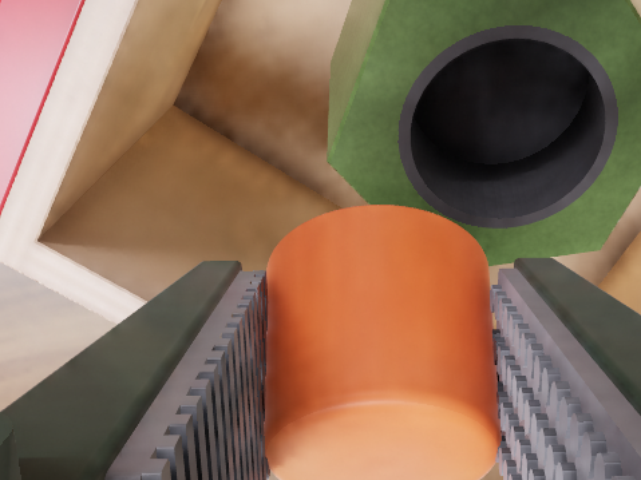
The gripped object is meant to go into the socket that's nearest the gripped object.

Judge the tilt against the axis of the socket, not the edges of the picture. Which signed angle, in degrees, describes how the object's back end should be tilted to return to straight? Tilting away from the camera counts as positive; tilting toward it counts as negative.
-15.6°

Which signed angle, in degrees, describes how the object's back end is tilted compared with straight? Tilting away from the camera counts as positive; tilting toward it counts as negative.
+15.6°

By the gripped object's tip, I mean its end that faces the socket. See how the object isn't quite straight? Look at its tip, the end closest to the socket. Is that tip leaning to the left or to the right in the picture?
Right

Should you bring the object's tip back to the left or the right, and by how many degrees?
The left, 1.7°

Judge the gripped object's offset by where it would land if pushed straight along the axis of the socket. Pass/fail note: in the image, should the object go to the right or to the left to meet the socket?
To the right
